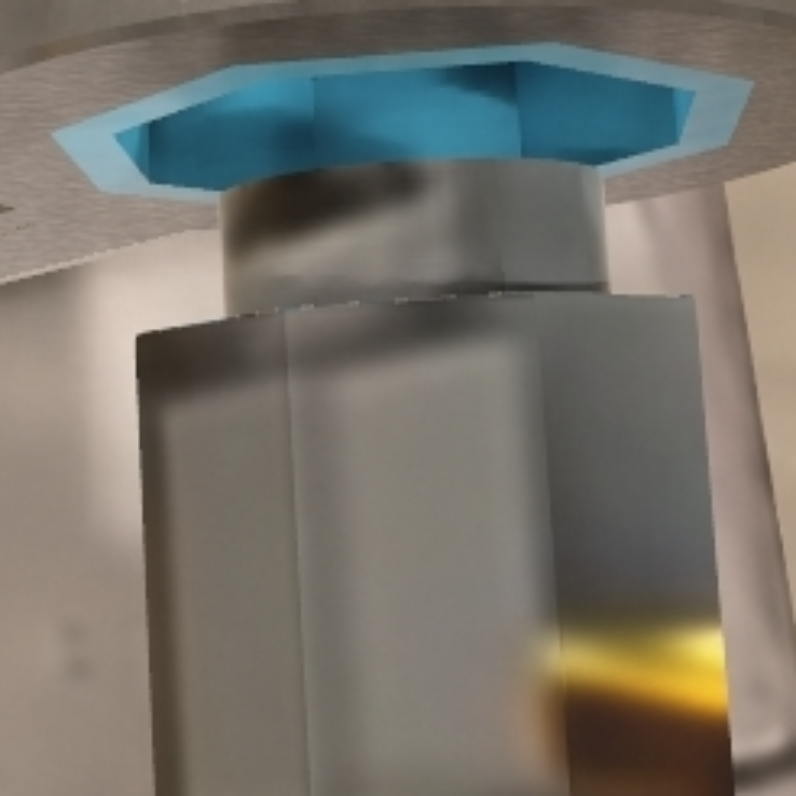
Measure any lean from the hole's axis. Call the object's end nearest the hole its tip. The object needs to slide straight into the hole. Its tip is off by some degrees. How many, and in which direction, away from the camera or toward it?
5 degrees, toward the camera.
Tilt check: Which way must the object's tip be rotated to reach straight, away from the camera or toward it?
The tip must be rotated 5° away from the camera.
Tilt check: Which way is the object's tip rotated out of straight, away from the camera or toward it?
The tip is rotated 5° toward the camera.
